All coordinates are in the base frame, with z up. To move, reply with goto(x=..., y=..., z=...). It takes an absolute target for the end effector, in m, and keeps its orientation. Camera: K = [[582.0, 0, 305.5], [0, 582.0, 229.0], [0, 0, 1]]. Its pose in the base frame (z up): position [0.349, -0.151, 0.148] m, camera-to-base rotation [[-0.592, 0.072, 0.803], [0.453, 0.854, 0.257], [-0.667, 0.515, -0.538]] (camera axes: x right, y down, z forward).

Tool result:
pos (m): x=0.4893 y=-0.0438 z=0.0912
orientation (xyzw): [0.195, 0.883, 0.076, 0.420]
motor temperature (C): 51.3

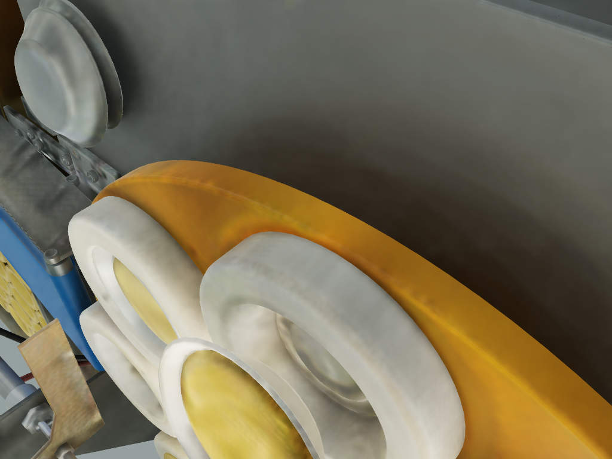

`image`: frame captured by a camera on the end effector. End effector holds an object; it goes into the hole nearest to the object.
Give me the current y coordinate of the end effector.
-0.0438 m
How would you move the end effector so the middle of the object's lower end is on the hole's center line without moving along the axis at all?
goto(x=0.4890, y=-0.0424, z=0.0912)
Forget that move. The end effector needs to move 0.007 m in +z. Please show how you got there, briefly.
Now at x=0.4893 y=-0.0438 z=0.0912
Move by x=0.0000 y=0.0000 z=0.0070
x: 0.4893 + 0.0000 = 0.4893
y: -0.0438 + 0.0000 = -0.0438
z: 0.0912 + 0.0070 = 0.0982
Answer: goto(x=0.4893, y=-0.0438, z=0.0982)
